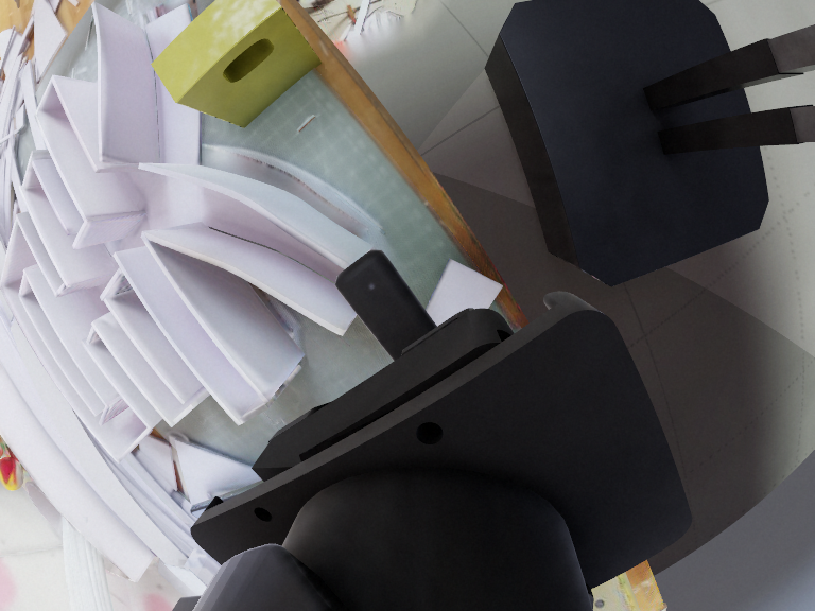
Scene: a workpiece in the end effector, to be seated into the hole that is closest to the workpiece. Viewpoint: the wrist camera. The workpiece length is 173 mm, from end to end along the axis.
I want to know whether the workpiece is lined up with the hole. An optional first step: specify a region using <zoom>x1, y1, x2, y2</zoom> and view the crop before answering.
<zoom>0, 0, 500, 500</zoom>
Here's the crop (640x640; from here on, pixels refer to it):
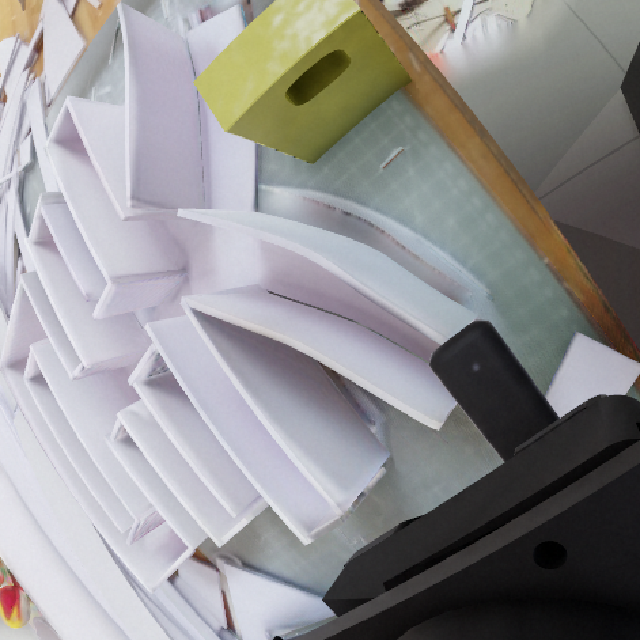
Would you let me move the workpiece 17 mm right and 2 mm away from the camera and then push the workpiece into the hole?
No. Swing the workpiece's back end 4 deg away from the camera, pivoting on its leading end. Then make that move, and slide it straight in.
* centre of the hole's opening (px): [318, 78]
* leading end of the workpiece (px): [454, 336]
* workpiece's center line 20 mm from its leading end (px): [491, 386]
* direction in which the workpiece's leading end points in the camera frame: [-0.59, -0.79, -0.13]
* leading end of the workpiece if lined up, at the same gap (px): [495, 305]
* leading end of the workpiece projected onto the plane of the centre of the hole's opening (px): [278, 104]
